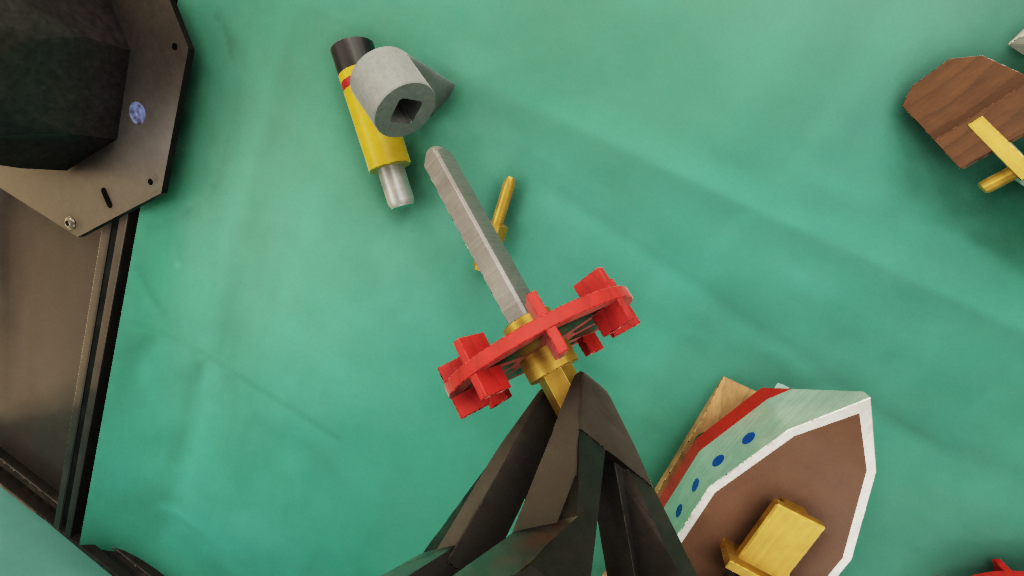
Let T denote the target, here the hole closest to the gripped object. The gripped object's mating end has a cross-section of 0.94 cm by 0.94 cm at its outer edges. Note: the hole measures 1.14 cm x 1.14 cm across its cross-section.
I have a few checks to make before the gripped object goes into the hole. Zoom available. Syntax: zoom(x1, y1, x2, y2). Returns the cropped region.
zoom(350, 80, 520, 250)
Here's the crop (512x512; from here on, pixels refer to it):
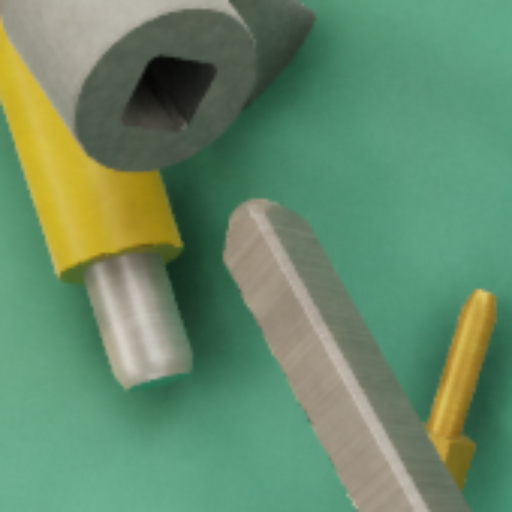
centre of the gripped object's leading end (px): x=251, y=215
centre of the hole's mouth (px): x=168, y=94
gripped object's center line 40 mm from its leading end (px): x=386, y=461
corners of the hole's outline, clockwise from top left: x=152, y=53, x=221, y=65, x=184, y=132, x=116, y=125
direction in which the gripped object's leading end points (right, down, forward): [-0.46, -0.84, 0.29]
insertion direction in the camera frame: [-0.55, -0.80, 0.22]
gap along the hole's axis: 20.4 mm
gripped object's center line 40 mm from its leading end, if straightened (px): x=417, y=453
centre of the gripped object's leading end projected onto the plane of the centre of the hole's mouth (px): x=173, y=103

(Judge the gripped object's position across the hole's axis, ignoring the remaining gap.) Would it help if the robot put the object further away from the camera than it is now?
No

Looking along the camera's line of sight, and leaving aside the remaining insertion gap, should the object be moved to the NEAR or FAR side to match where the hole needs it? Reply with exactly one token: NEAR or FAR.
NEAR

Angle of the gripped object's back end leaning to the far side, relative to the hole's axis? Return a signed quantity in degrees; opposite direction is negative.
-4
